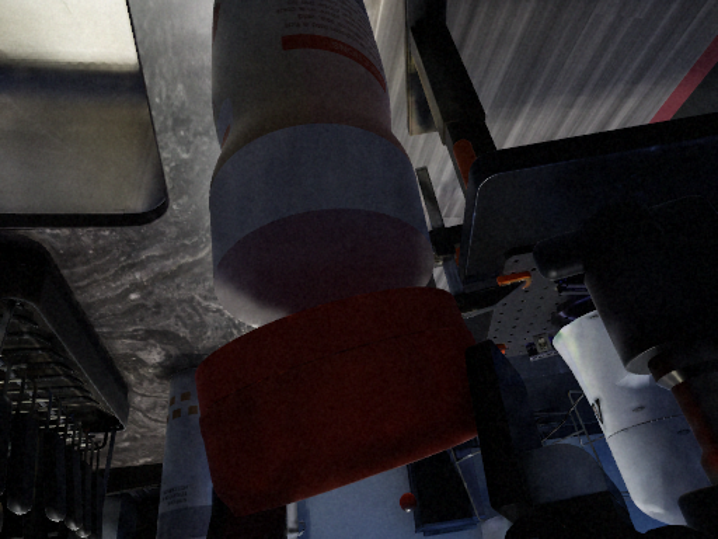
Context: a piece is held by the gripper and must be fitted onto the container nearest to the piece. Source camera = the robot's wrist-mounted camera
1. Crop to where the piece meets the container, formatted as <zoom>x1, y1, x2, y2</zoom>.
<zoom>150, 120, 530, 500</zoom>
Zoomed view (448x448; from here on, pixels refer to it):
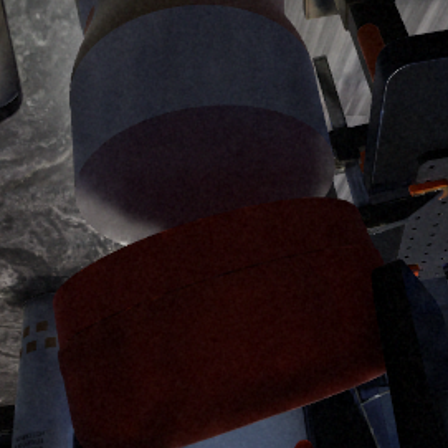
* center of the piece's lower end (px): x=211, y=262
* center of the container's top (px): x=208, y=194
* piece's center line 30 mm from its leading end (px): x=250, y=393
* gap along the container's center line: 19.1 mm
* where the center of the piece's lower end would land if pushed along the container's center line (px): x=203, y=194
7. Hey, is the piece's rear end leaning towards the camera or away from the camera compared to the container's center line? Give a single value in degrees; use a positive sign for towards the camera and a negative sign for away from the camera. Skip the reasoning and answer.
-13
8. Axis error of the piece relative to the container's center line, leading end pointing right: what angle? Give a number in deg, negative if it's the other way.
-9
